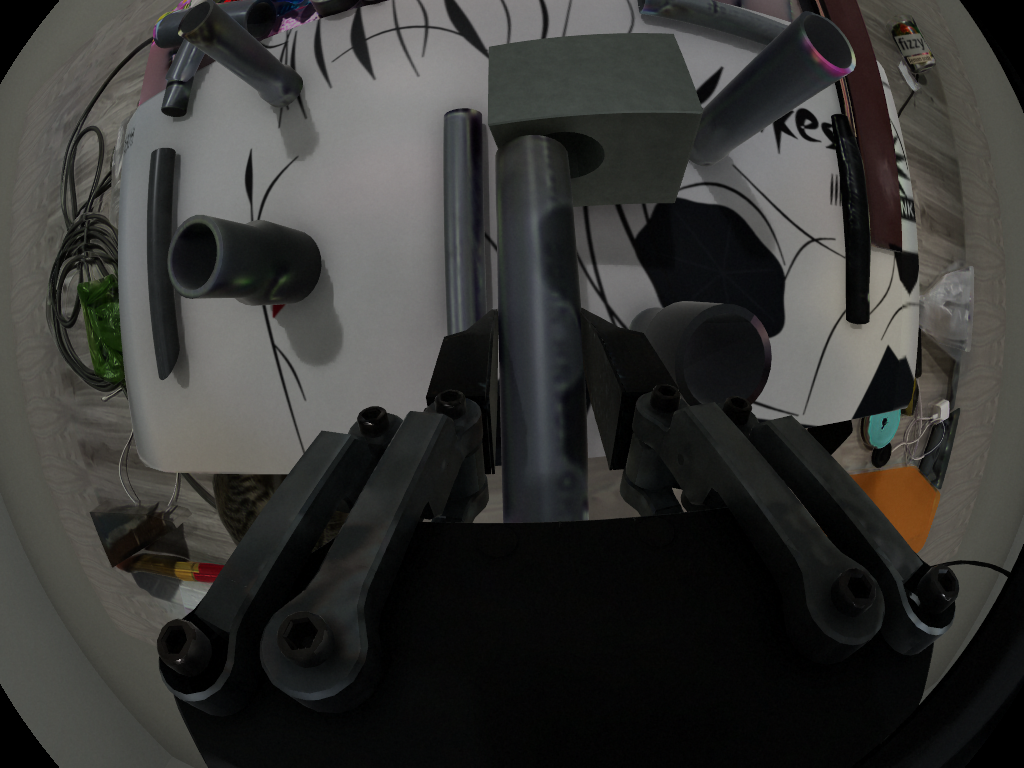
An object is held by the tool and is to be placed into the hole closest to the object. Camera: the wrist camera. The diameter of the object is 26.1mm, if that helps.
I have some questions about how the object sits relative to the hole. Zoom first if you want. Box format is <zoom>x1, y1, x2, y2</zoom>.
<zoom>350, 50, 690, 390</zoom>
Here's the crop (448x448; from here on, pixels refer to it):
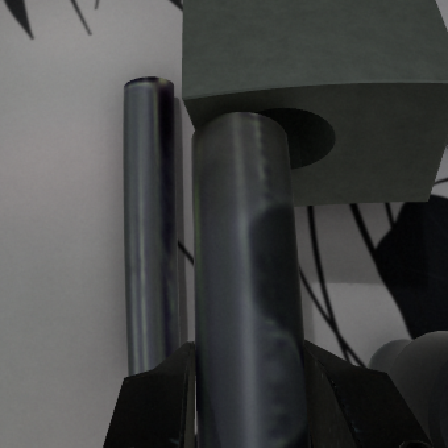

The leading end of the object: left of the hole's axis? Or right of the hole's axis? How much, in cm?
1.16 cm left

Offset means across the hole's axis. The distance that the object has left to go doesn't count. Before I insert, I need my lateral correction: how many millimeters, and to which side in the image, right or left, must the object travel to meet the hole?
11.6 mm, right

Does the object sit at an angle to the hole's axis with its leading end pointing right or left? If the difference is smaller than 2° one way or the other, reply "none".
none

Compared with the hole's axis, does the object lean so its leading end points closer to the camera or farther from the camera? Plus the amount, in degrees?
1° farther

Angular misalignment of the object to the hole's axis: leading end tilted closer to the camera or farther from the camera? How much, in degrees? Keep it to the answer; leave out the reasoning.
1° farther

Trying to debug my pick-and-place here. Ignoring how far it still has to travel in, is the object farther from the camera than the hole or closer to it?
Closer

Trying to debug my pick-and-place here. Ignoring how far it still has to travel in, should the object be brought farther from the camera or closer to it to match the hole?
Farther

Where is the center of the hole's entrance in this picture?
(281, 141)

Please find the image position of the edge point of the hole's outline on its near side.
(280, 107)

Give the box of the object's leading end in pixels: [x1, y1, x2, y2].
[191, 111, 287, 167]

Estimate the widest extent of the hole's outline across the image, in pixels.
109

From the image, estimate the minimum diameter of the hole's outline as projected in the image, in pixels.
62

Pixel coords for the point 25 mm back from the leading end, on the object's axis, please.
(243, 217)

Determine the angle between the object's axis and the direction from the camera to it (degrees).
52

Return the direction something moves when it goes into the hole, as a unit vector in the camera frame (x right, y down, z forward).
[-0.02, -1.00, 0.09]

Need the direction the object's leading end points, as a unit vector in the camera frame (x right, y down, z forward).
[-0.03, -0.99, 0.11]

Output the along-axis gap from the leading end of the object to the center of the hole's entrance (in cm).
0.26

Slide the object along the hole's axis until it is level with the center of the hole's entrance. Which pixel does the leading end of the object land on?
(238, 134)
